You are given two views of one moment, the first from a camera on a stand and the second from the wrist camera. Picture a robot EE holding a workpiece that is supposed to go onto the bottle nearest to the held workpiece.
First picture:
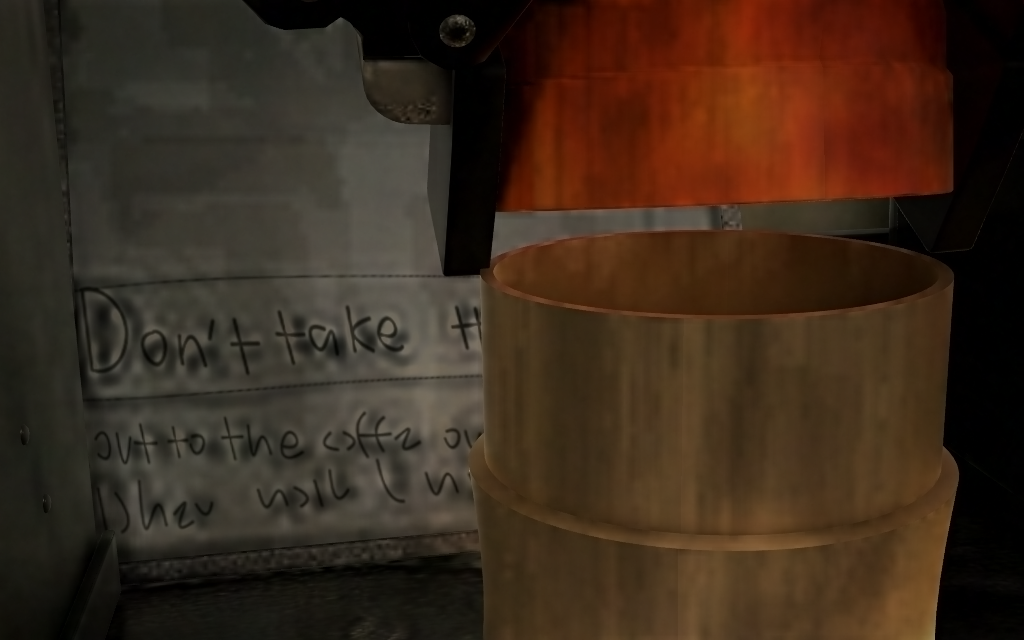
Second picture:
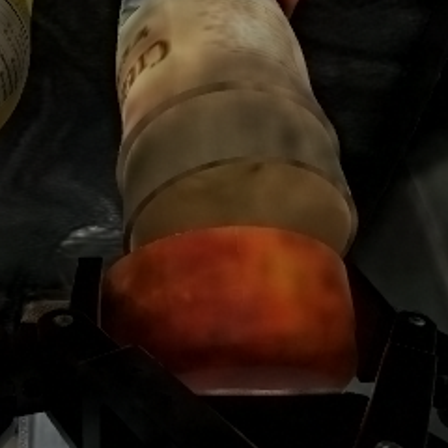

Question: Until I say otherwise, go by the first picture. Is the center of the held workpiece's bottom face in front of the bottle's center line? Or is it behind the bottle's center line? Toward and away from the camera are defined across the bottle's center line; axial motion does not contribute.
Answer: Behind
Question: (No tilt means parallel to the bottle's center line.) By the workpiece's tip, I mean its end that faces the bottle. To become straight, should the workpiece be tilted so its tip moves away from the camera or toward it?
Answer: It should be tilted so its tip moves away from the camera.
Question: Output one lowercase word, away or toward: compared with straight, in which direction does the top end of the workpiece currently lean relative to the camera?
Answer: away
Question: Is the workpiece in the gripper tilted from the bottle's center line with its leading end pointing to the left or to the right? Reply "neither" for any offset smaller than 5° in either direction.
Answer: neither
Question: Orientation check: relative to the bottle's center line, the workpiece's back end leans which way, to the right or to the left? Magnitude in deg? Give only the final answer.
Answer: 2° left
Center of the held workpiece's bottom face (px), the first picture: [705, 201]
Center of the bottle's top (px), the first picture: [710, 265]
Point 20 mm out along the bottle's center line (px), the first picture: [712, 130]
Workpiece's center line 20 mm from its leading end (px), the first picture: [702, 75]
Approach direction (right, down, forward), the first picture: [0.02, 0.97, 0.23]
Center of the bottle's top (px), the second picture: [242, 244]
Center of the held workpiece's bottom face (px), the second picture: [223, 293]
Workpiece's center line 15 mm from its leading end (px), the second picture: [226, 339]
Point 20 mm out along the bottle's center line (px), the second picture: [250, 302]
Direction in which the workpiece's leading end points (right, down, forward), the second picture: [0.02, -0.89, 0.45]
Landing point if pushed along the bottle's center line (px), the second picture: [221, 273]
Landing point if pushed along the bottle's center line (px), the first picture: [704, 248]
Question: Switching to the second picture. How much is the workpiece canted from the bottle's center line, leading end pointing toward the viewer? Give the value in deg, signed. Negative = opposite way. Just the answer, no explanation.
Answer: 7
